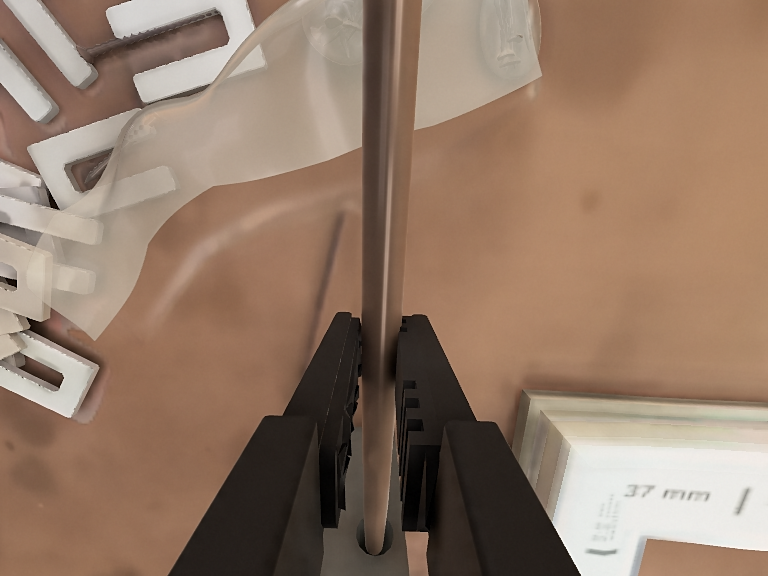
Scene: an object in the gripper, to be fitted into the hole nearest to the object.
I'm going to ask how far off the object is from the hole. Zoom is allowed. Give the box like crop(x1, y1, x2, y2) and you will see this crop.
crop(290, 426, 440, 576)
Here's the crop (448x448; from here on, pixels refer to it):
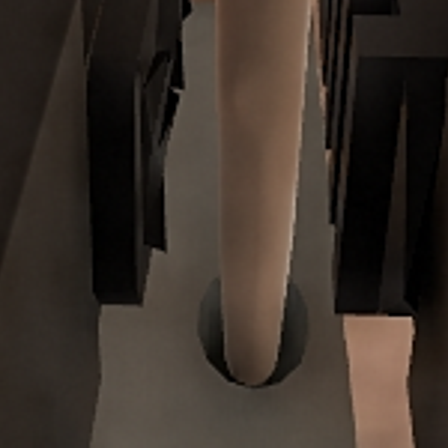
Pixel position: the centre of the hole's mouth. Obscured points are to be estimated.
[252, 322]
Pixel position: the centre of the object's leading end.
[251, 360]
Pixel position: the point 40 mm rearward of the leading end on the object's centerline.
[259, 85]
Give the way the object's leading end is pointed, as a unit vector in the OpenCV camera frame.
[-0.03, 0.94, 0.34]
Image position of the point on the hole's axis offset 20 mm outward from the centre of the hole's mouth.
[260, 179]
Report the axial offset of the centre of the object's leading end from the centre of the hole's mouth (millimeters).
2.2 mm
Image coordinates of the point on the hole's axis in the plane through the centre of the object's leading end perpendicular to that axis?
[253, 307]
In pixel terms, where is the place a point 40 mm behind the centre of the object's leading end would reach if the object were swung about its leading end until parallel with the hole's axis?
[268, 43]
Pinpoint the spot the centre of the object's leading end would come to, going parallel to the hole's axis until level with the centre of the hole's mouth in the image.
[250, 375]
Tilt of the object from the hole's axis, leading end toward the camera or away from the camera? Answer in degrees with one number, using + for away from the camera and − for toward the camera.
+7
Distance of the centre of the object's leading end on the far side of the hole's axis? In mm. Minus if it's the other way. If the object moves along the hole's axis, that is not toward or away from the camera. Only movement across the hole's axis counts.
-5.4
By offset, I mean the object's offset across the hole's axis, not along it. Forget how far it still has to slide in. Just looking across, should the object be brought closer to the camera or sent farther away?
farther away
